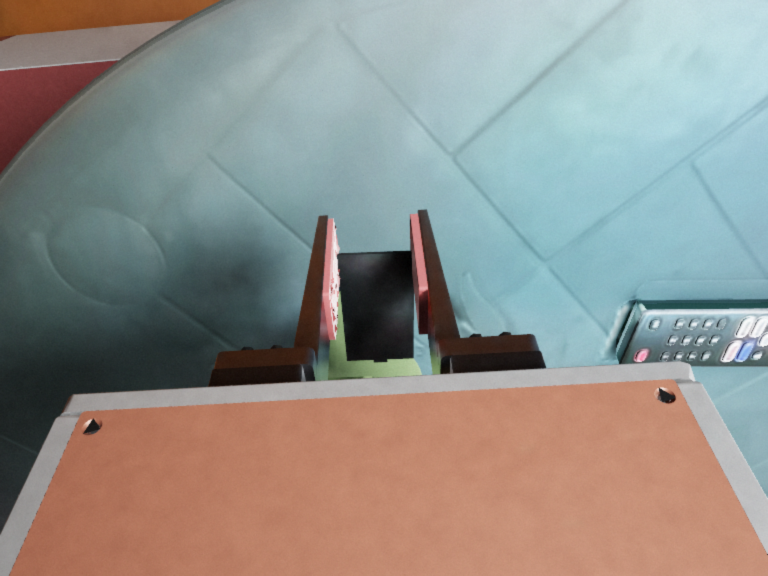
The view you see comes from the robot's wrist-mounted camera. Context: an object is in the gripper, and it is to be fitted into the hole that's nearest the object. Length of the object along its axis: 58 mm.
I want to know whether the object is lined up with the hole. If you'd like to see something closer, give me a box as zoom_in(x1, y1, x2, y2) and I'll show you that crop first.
zoom_in(240, 170, 540, 470)
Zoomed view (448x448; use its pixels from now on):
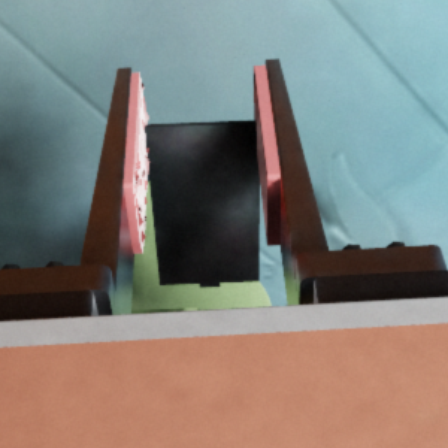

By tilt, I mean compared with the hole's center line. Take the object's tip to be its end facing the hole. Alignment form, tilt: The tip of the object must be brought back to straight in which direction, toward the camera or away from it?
The tip must be brought back 3° toward the camera.

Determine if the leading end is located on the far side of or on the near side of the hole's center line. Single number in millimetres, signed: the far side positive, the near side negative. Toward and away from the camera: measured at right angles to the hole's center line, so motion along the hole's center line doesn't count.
-21

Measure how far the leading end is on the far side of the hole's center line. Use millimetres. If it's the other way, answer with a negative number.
-21

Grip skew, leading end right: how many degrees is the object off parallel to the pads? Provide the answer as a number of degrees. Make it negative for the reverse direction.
-1

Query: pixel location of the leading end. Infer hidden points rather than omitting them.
(209,285)

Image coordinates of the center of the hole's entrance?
(161,315)

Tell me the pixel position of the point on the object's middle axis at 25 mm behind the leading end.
(206,219)

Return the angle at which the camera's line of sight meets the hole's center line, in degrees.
47

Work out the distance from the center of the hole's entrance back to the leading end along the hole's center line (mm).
30

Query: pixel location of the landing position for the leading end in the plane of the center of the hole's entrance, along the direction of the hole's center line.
(213,357)
